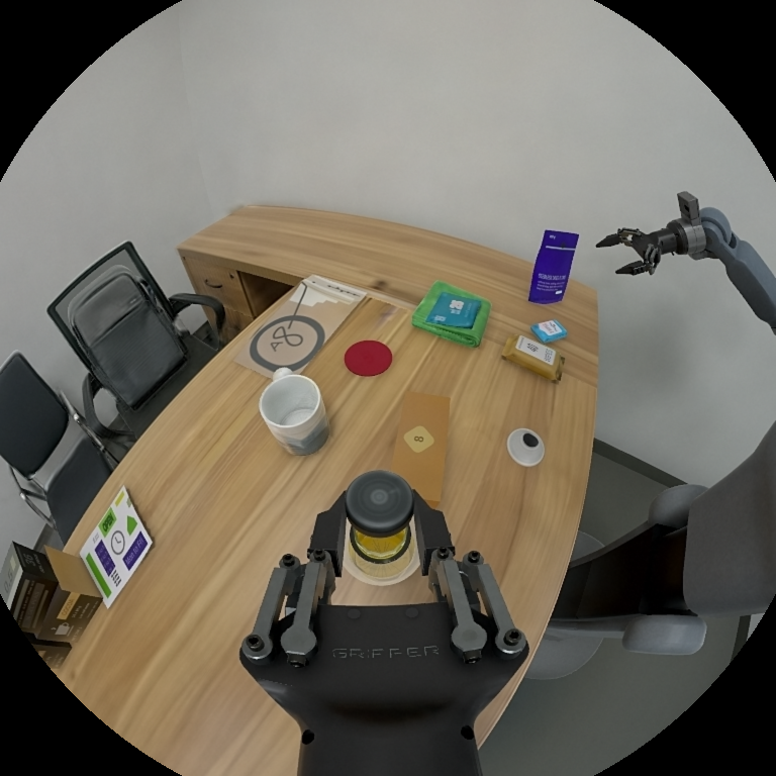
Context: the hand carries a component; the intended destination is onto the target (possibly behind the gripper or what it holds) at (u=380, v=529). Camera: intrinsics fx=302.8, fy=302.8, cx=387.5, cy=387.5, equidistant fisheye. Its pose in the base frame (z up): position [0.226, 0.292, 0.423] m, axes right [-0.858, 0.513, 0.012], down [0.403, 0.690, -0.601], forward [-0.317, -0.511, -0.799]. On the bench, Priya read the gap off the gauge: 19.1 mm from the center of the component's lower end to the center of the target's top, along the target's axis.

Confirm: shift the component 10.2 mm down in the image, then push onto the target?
Not yet. Swing the component's tail end 11° down in the image, pivoting on its lower end. Then make that move, and guide it straight on.

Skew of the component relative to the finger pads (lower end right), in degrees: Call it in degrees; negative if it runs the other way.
0

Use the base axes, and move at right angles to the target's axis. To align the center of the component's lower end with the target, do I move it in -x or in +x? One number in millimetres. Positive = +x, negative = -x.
4.8

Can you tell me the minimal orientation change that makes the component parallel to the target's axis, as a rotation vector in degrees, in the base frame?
[-10, 6, 0]

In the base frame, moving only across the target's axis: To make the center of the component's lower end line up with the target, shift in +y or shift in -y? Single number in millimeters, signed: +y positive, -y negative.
9.0

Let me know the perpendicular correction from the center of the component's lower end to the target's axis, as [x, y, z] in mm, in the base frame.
[4.8, 9.0, 0.0]
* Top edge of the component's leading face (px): [380, 478]
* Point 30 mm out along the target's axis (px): [380, 519]
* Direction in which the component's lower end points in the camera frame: [-0.01, 0.75, 0.66]
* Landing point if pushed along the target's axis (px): [380, 514]
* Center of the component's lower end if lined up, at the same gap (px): [380, 523]
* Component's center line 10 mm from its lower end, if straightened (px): [379, 502]
